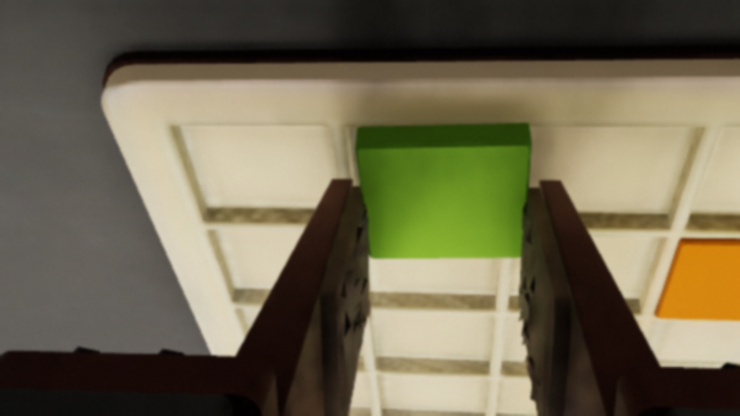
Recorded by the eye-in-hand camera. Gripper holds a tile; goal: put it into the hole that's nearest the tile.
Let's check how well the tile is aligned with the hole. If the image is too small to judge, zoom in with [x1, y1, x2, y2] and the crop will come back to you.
[300, 0, 690, 390]
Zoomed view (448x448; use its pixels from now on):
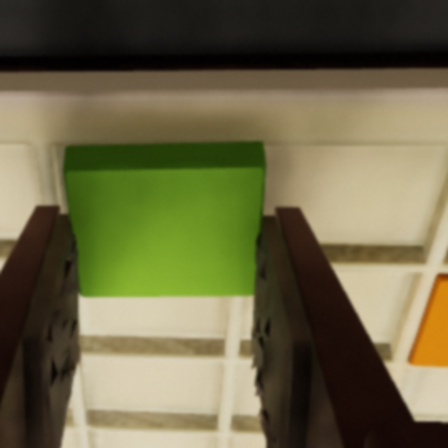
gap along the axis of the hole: 5.1 mm
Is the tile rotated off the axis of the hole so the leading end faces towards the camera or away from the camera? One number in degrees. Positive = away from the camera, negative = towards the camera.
5.6
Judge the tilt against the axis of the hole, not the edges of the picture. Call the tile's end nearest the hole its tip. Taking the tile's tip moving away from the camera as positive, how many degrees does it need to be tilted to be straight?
-5.6°
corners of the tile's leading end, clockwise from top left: (64,145), (264,140), (256,274), (81,276)
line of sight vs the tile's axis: 44.9°
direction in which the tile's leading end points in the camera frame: [0.06, -0.72, 0.69]
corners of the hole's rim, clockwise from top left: (48,142), (245,145), (234,262), (64,257)
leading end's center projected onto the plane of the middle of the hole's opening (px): (166,186)
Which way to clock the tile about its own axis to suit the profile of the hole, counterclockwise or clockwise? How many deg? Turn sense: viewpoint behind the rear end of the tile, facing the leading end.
clockwise, 1.6°
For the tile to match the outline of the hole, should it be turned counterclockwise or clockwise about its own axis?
clockwise
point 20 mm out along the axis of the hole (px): (141,319)
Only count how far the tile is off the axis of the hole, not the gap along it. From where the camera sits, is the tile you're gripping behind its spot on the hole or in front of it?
In front
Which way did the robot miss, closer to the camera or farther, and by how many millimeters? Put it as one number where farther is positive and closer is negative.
-4.6 mm
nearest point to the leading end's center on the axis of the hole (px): (145,233)
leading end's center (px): (165,213)
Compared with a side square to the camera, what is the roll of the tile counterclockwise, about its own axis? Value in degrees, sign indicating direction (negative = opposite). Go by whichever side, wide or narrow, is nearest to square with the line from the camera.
1.6
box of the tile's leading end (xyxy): [64, 140, 264, 276]
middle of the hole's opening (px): (147,206)
